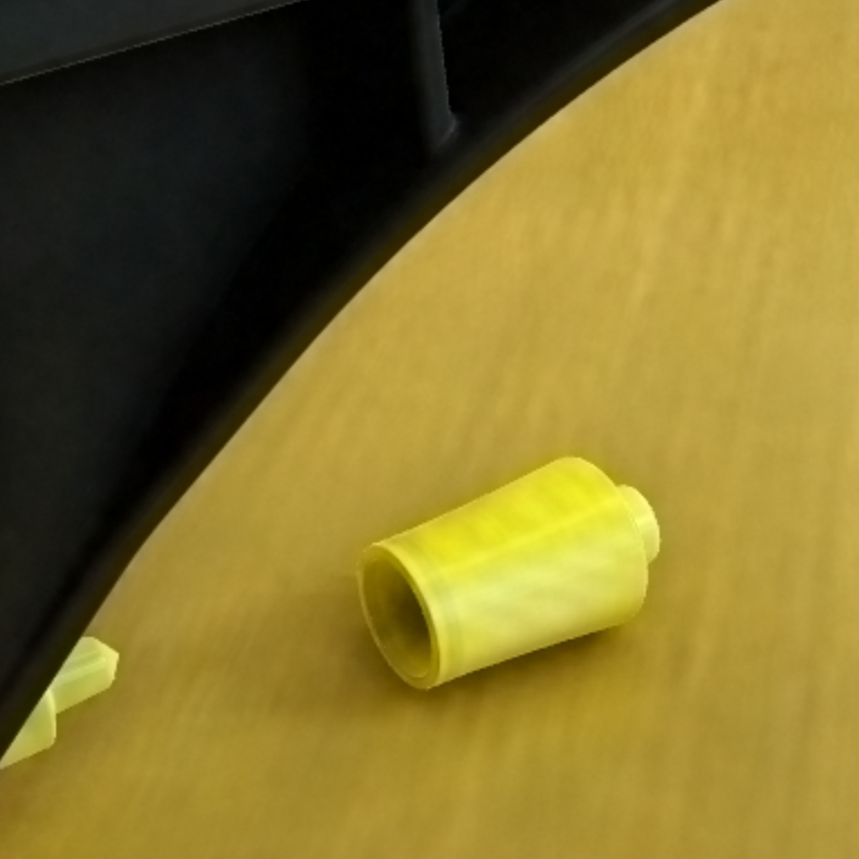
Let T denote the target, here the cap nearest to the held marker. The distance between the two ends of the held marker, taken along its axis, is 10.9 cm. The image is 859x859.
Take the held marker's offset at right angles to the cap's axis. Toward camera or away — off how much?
5 mm away from the camera.
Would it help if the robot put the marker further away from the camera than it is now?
No
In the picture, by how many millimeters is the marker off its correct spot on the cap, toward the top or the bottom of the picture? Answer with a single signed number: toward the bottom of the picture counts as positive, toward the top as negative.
-7 mm
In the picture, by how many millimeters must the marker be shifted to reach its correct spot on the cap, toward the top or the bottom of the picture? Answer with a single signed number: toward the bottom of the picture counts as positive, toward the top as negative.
+7 mm
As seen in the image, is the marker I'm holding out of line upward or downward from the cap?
upward
